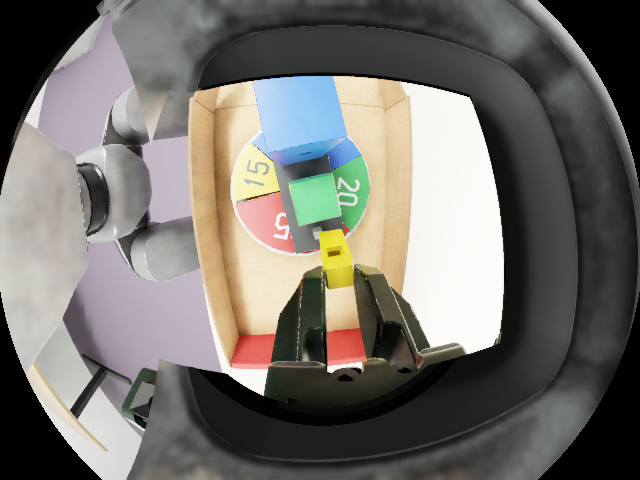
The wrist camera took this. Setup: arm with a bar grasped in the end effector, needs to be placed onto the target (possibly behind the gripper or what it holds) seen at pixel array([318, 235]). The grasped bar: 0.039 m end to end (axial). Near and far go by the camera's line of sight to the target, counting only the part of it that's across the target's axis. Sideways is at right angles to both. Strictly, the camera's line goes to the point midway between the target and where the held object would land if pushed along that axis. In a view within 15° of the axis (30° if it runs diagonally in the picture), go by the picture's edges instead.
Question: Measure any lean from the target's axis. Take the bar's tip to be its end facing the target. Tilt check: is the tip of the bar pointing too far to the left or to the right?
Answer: right

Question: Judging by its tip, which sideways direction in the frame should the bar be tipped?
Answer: Left

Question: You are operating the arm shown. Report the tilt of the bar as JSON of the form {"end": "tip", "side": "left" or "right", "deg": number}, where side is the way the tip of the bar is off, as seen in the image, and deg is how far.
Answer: {"end": "tip", "side": "right", "deg": 7}

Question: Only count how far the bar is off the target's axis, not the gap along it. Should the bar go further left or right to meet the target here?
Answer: left

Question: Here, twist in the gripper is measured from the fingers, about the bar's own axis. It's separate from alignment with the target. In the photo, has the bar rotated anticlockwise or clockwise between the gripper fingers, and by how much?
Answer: It has rotated 6° anticlockwise between the fingers.

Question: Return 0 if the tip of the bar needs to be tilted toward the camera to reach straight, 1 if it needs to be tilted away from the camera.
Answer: 1

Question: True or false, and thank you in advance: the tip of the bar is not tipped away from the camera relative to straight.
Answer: True

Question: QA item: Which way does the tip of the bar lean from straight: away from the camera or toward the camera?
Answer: The tip leans 8° toward the camera.
